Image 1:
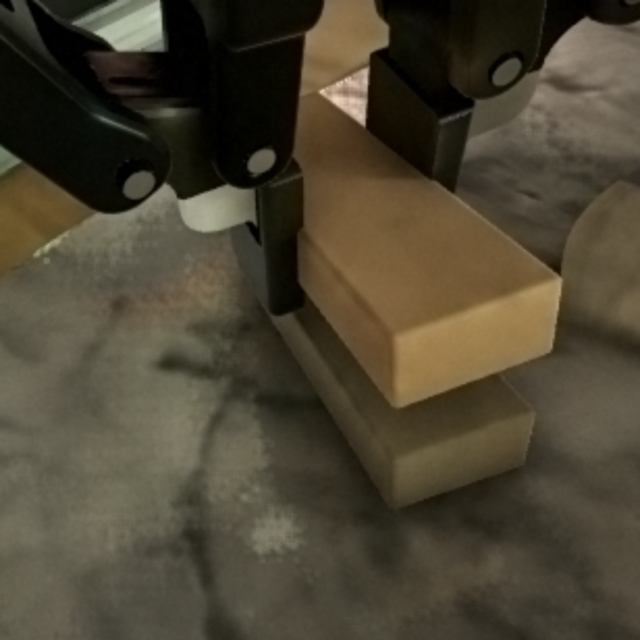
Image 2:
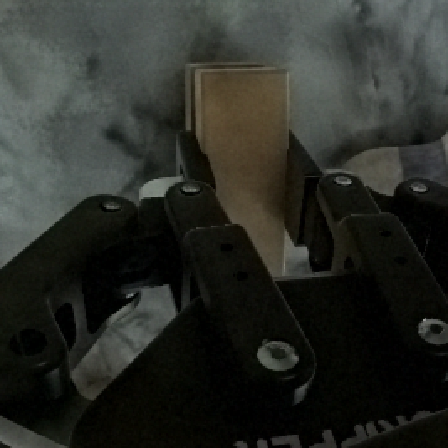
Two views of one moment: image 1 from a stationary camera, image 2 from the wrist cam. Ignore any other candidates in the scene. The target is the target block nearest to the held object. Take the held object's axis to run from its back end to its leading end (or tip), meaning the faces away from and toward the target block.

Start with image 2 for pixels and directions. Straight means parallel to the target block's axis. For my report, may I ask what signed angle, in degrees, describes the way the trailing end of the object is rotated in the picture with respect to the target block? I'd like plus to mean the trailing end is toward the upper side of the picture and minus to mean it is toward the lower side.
+2°

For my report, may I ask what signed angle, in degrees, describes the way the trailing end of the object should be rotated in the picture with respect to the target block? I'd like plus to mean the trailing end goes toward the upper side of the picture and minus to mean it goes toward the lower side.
-2°

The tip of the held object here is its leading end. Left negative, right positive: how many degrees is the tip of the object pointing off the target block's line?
2°

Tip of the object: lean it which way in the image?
Left

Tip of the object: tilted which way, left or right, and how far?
2° to the right
